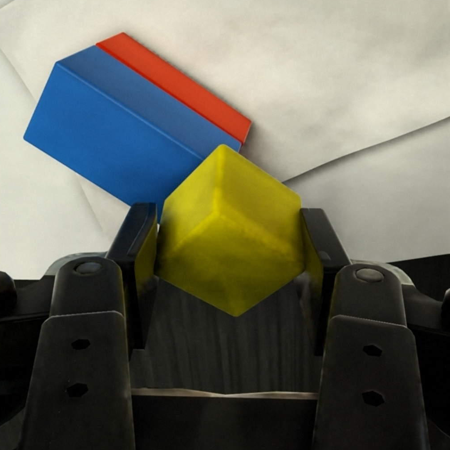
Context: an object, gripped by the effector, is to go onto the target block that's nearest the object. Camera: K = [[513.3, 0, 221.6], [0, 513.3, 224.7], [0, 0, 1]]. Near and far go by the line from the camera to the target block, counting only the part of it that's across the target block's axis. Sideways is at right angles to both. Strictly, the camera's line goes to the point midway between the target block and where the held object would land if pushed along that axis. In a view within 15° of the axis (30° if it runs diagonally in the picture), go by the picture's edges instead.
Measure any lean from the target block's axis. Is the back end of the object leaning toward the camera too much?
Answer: No
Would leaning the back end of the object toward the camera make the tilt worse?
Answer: No
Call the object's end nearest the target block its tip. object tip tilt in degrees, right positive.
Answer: -13
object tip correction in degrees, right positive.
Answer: 13
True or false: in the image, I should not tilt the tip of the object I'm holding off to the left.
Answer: True
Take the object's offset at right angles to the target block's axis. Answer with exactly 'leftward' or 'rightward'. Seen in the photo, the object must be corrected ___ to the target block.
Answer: leftward
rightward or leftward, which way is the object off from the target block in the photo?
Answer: rightward
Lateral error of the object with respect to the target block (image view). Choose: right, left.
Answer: Right
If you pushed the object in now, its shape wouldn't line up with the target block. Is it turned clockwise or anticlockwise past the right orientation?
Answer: It's turned clockwise past it.
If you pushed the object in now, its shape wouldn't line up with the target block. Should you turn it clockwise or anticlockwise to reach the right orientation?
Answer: Turn it anticlockwise.
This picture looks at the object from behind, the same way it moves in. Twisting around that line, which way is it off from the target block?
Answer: Clockwise.
